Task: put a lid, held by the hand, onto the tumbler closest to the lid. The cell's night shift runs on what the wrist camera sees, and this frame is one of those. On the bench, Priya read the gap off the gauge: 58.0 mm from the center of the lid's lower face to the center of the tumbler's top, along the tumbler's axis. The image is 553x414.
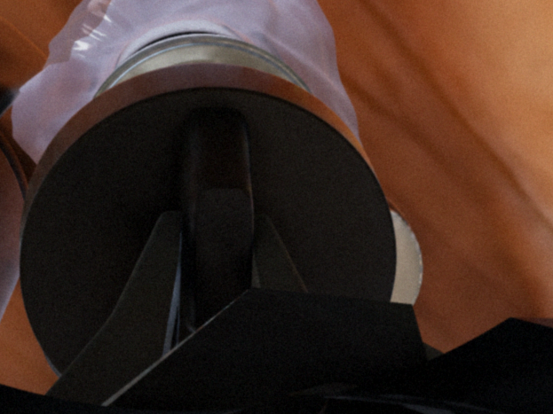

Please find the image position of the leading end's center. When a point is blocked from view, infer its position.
(210, 245)
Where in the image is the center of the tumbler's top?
(208, 166)
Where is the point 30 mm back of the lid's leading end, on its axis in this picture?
(222, 303)
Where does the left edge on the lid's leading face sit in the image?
(21, 257)
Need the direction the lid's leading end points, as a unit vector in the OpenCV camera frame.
[-0.19, -0.34, 0.92]
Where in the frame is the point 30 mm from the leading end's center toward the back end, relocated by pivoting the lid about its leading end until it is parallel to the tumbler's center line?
(221, 302)
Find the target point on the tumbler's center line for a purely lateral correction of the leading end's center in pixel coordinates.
(226, 233)
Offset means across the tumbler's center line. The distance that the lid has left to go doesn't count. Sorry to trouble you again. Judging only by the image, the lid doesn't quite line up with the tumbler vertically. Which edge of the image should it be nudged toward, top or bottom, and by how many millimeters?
Top, 2.4 mm
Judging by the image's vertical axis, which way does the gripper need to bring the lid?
Up
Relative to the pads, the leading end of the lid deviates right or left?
Left
